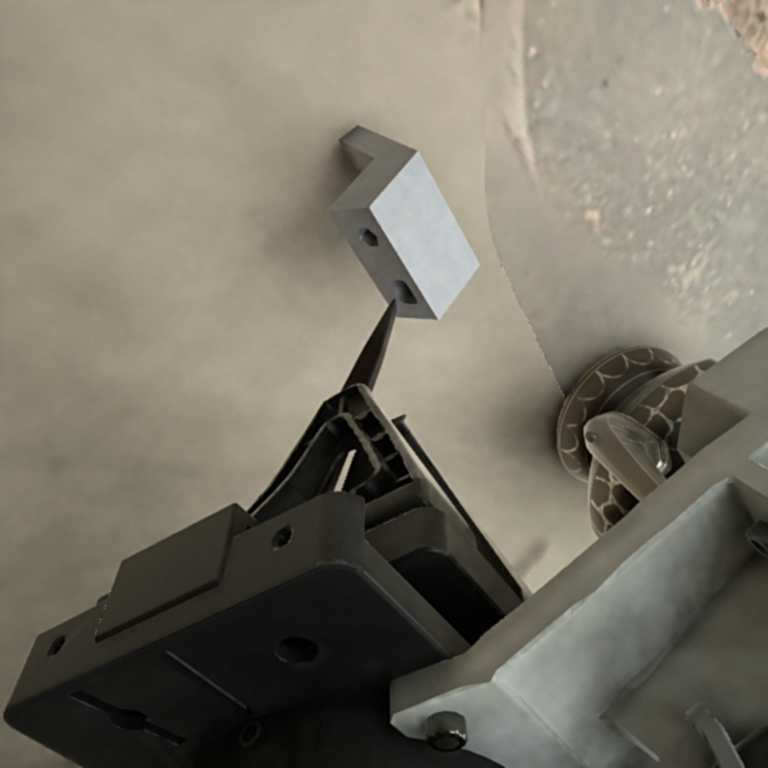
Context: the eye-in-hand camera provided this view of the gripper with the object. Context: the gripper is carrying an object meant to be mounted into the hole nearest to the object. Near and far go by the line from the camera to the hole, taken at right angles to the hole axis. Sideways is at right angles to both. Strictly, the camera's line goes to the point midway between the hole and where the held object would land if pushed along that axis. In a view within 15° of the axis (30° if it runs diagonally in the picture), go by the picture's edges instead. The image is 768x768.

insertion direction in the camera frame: [0.55, -0.73, 0.41]
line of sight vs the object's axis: 48°
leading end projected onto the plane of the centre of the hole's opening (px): (401, 296)
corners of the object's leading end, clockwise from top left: (392, 297), (396, 298), (398, 310), (394, 310)
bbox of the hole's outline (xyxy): [386, 279, 419, 304]
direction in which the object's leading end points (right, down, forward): [0.31, -0.75, 0.59]
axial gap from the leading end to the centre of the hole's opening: 3.6 mm
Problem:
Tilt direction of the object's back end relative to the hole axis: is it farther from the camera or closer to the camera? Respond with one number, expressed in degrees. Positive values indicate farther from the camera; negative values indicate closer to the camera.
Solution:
-13
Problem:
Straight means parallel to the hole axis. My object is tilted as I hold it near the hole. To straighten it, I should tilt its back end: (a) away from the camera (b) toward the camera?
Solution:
a
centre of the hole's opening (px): (403, 292)
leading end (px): (395, 304)
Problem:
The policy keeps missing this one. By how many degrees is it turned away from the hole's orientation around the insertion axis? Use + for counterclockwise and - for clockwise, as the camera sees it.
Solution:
-24°
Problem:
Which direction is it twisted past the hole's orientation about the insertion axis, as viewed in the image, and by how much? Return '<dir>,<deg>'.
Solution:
clockwise,24
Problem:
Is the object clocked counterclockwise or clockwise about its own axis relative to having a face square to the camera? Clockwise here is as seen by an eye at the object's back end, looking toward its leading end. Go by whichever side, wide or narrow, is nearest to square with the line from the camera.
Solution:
counterclockwise
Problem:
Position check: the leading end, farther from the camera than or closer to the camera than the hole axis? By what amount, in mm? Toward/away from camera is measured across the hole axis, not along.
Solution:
farther, 2.8 mm
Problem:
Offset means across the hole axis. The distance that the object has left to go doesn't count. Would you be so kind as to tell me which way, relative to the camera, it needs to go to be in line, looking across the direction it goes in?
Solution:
Toward the camera
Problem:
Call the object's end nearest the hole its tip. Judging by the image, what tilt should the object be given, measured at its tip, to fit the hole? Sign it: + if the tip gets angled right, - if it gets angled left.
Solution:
11°
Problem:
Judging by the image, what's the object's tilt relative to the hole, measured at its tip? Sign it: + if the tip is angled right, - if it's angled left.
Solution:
-11°
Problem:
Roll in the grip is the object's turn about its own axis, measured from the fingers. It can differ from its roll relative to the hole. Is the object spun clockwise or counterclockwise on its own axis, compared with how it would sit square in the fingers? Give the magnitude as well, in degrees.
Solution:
clockwise, 30°
